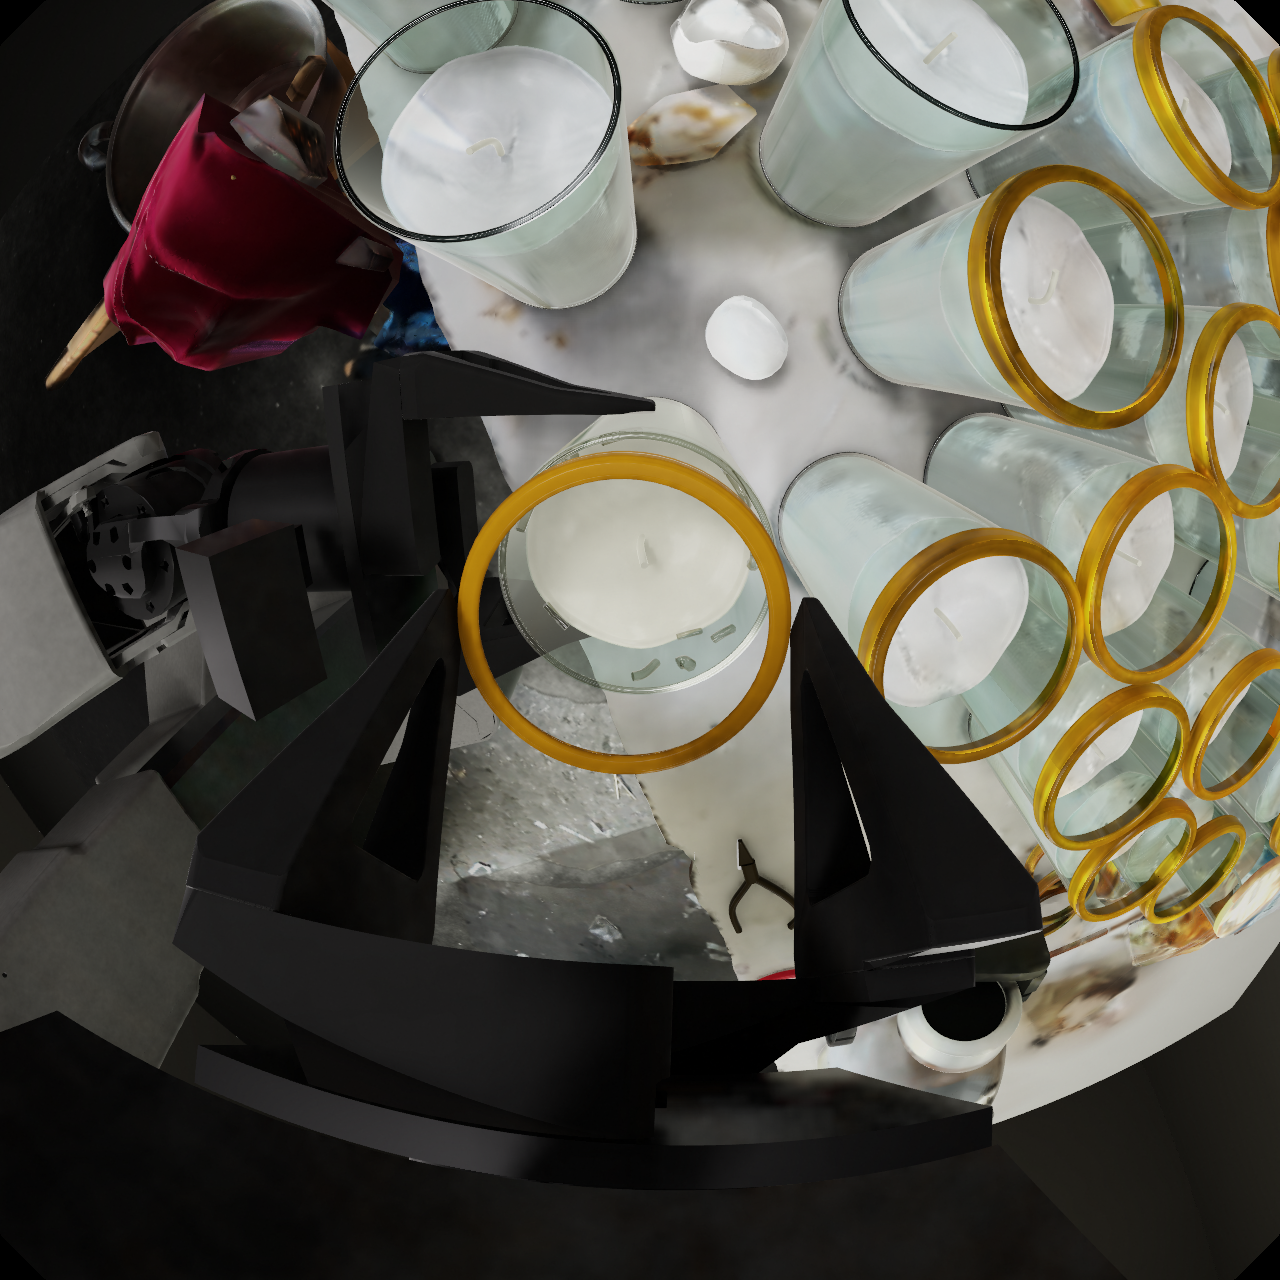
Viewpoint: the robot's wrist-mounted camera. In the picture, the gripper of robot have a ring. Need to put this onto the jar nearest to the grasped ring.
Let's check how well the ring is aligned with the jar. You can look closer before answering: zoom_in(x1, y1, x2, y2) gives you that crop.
zoom_in(380, 290, 930, 840)
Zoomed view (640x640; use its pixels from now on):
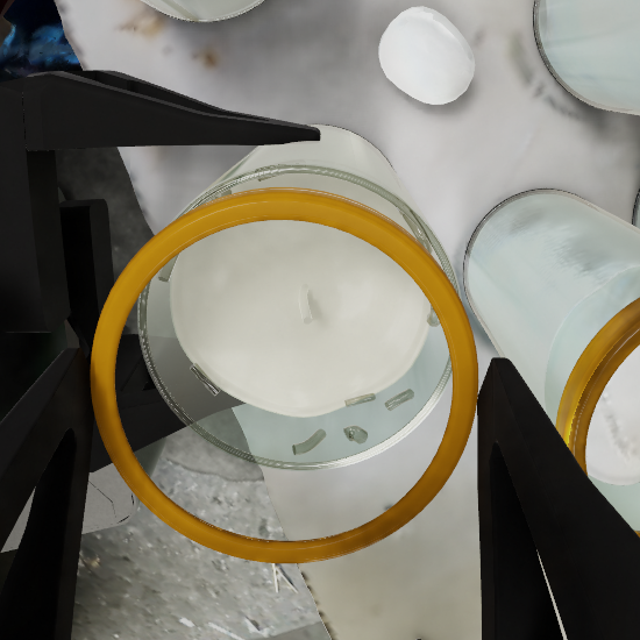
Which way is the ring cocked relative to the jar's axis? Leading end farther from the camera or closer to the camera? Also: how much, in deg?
7° farther
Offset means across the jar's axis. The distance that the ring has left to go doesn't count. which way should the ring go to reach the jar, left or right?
right
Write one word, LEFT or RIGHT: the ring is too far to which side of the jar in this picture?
LEFT
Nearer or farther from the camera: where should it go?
nearer
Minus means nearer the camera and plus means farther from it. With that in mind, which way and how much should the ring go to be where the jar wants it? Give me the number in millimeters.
-7 mm
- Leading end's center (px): (283, 380)
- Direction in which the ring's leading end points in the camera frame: [0.02, -0.33, 0.94]
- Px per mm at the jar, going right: 4.8
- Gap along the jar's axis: 12 mm
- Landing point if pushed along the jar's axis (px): (287, 357)
